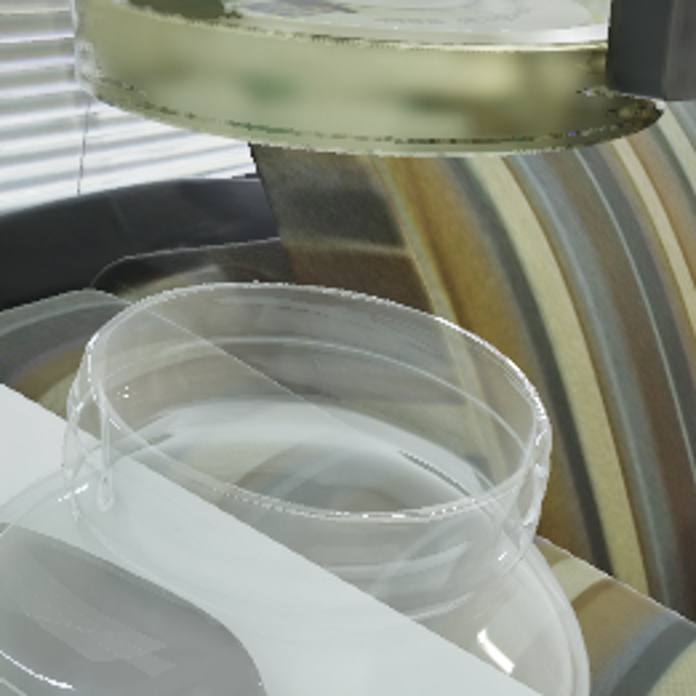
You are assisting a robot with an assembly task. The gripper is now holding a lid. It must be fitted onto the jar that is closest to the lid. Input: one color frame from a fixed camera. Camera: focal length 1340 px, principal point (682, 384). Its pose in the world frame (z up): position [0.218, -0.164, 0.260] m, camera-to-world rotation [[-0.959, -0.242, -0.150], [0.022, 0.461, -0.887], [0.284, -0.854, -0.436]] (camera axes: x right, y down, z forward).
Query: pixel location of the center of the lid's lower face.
(384, 83)
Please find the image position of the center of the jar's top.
(331, 384)
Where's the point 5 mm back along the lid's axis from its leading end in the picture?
(384, 39)
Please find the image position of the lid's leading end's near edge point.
(363, 155)
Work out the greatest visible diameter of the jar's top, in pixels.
478
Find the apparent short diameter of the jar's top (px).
230
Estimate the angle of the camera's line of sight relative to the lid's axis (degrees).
78.1
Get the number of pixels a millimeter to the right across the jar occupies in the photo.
8.0
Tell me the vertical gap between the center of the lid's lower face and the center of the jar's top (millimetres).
40.6
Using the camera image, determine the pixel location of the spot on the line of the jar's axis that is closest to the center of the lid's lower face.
(390, 86)
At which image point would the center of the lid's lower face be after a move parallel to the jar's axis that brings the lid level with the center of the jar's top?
(325, 381)
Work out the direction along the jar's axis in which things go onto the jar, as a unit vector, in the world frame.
[0.00, 0.00, -1.00]
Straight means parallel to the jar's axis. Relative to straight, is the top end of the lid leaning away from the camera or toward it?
It leans 4.9 degrees away from the camera.
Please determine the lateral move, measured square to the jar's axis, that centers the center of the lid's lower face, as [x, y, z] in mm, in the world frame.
[-0.9, 0.5, 0.0]
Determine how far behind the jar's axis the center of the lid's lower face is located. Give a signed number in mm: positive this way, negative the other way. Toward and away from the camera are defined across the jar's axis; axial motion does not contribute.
0.6
